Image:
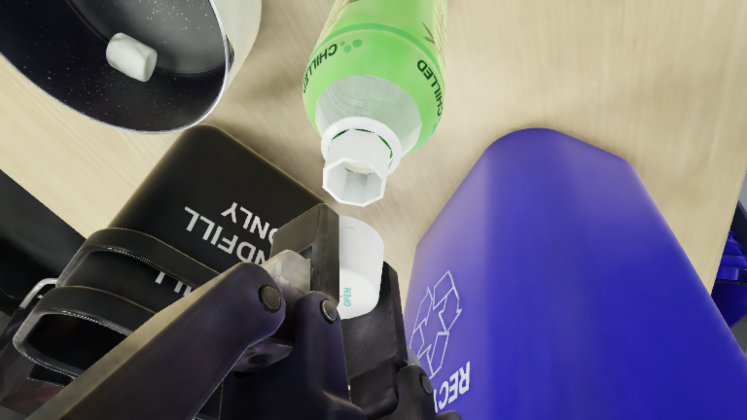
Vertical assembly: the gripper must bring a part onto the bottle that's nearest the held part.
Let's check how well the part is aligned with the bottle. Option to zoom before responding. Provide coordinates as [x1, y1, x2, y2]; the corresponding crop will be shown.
[240, 90, 420, 270]
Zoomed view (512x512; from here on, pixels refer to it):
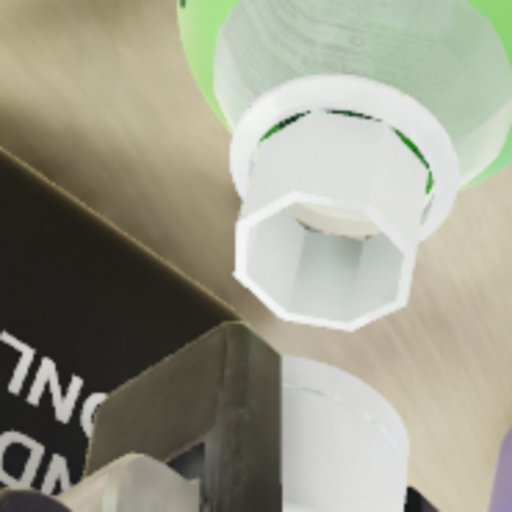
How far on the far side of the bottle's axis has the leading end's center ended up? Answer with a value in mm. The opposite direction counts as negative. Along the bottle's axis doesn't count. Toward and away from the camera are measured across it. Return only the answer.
5.2
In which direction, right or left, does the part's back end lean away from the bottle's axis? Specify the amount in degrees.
1.1° right
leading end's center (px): (285, 436)
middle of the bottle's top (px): (323, 264)
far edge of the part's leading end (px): (269, 507)
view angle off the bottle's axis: 44.3°
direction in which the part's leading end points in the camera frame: [0.10, -0.72, 0.69]
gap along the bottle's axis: 24.9 mm
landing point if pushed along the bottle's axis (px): (317, 291)
